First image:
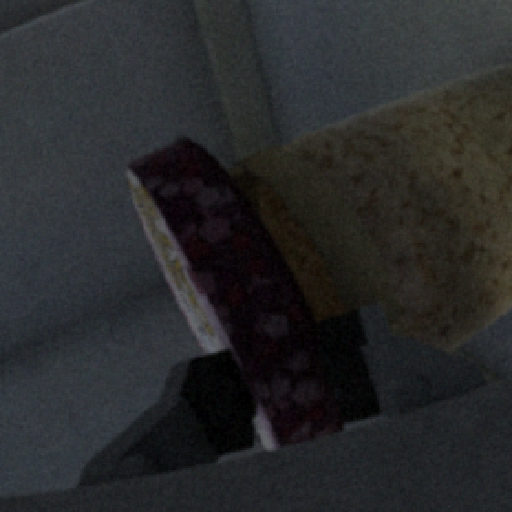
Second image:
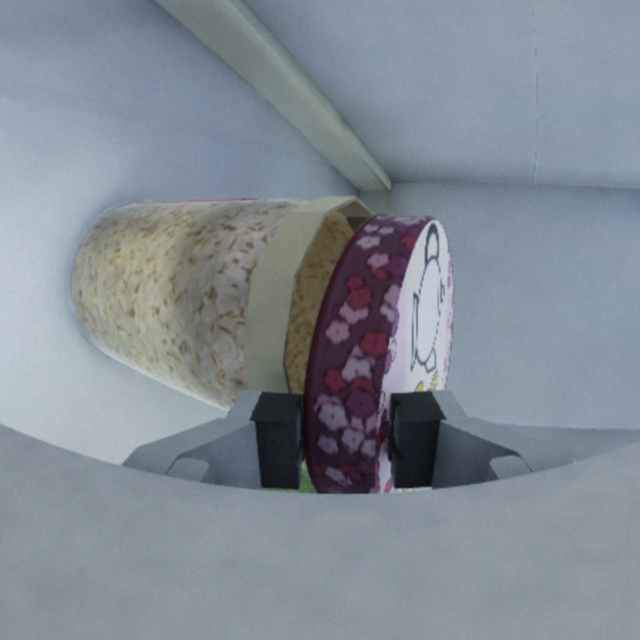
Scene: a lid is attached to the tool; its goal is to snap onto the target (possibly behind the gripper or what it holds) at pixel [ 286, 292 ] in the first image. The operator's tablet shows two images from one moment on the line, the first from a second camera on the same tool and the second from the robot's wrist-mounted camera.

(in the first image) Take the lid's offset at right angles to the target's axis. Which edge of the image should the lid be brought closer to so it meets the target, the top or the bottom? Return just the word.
bottom
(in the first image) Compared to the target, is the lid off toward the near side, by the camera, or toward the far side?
Toward the near side, 13.3 mm.
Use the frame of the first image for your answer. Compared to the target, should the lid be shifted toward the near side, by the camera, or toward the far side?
Toward the far side, 13.3 mm.
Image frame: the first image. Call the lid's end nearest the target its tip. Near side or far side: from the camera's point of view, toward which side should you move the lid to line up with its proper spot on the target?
Far side
